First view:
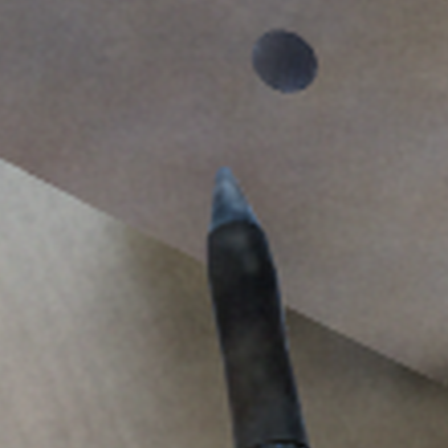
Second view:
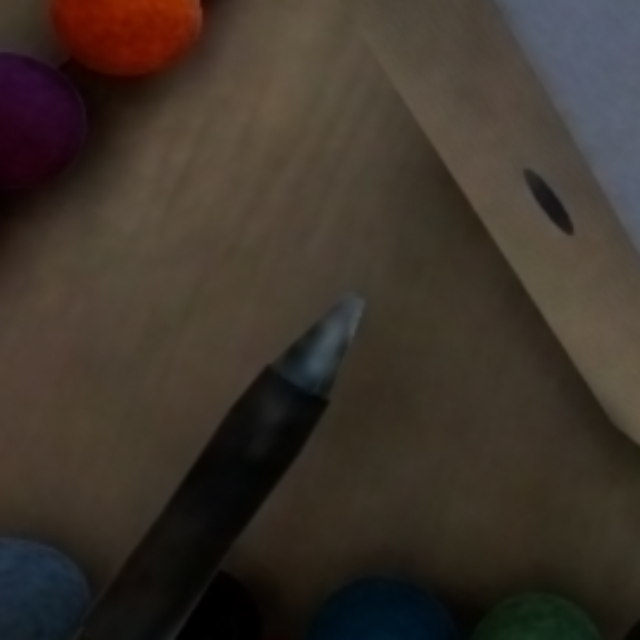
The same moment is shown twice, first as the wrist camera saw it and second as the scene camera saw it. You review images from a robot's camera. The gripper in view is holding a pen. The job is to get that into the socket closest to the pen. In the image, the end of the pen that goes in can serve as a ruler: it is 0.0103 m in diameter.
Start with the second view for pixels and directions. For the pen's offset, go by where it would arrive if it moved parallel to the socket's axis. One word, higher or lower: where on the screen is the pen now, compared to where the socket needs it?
higher

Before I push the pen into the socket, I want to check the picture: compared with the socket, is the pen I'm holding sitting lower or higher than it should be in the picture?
higher

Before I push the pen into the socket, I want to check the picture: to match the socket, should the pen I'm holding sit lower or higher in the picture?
lower

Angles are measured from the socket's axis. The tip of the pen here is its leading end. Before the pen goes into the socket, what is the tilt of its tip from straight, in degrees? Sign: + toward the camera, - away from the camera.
+6°

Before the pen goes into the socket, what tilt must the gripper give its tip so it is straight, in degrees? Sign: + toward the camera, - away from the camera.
-6°

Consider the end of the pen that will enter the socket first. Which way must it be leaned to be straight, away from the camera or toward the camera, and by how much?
Away from the camera, 6°

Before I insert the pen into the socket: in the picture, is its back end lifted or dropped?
Dropped

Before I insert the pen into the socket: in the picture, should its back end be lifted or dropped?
Lifted
